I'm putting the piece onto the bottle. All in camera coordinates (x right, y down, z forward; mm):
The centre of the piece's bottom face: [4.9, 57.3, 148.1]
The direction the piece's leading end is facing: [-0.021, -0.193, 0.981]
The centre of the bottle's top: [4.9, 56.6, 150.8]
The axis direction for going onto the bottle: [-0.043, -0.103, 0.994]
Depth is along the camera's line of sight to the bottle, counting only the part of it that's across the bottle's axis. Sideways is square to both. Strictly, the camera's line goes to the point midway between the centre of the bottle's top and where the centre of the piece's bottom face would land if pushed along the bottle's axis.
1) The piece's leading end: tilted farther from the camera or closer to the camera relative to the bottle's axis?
closer
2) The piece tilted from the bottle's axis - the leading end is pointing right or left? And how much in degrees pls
2° right
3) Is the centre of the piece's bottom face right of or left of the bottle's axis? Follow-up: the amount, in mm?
0.2 mm left
